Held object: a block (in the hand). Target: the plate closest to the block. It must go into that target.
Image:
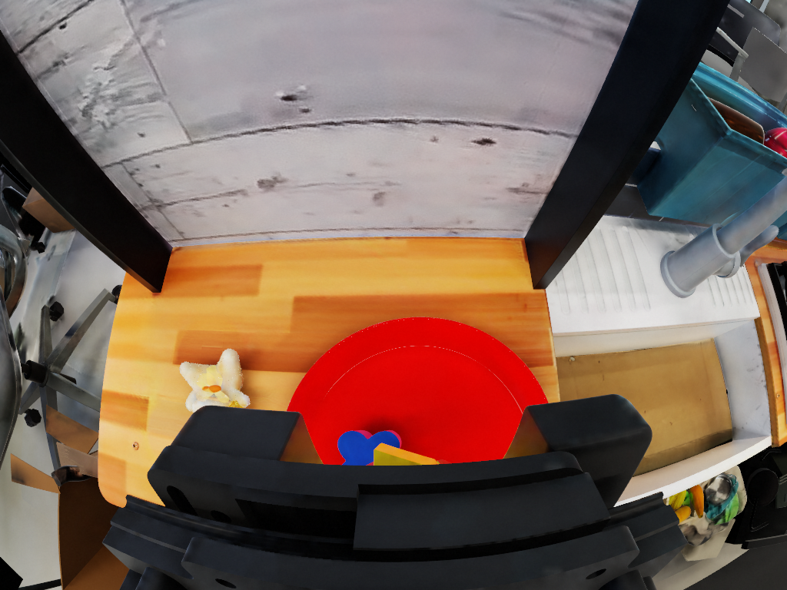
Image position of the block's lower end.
(408, 488)
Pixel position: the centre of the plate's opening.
(421, 454)
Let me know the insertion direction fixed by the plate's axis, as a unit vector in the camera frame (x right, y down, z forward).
[0.01, 0.37, 0.93]
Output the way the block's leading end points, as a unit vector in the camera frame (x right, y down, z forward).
[0.03, 0.36, 0.93]
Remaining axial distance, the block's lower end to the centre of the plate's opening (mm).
Hard to tell from nearly end-on: roughly 31 to 54 mm. A side view would settle it.
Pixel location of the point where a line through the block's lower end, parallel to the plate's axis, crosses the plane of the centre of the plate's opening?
(406, 476)
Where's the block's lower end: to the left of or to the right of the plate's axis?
Left
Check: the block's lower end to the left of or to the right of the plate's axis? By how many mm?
Left, 9.4 mm
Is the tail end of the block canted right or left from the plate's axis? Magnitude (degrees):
Hard to tell from this view: probably between 25 deg left and 5 deg right. I'd look again from closer, or from another side.
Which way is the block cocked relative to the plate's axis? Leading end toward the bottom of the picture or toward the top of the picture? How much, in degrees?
Hard to tell from this view: somewhere between 11 deg up and 19 deg down. I'd look again from closer, or from another side.
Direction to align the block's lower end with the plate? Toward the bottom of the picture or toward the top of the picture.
Up
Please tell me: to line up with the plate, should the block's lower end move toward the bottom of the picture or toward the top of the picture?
Up
